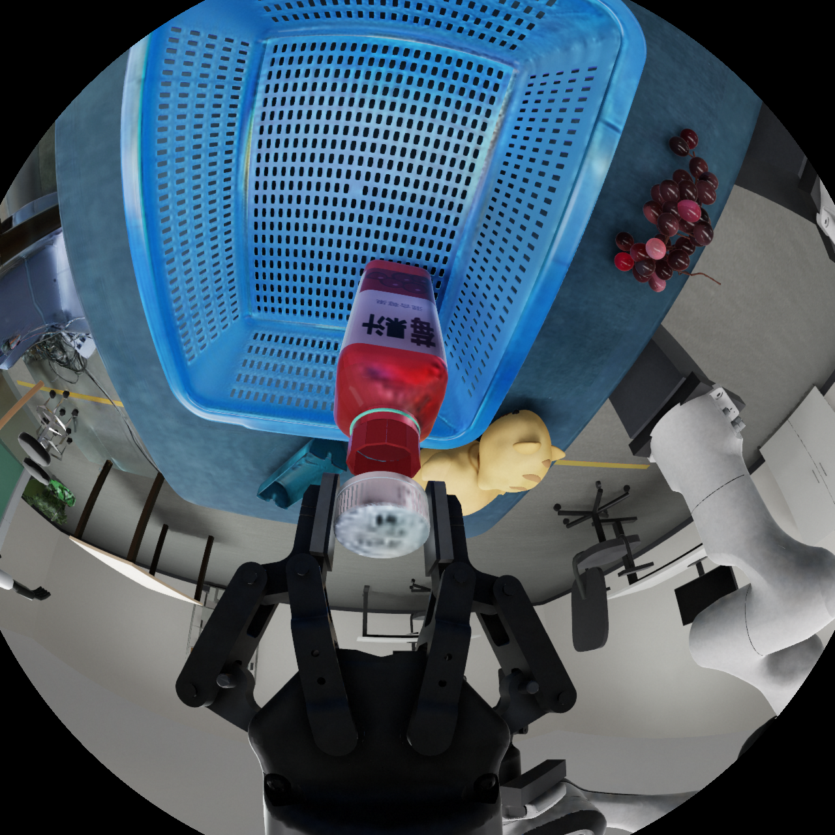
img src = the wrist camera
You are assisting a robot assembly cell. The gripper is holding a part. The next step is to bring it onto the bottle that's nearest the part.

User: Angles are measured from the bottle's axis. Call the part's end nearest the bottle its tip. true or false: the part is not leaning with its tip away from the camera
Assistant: false
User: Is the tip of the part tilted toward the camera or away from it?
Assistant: away
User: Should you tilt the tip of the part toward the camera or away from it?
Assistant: toward
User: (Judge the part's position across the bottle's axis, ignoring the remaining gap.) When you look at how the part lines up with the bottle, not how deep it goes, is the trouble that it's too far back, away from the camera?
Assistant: Yes
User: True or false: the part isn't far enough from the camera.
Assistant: False
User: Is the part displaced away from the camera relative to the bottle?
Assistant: Yes
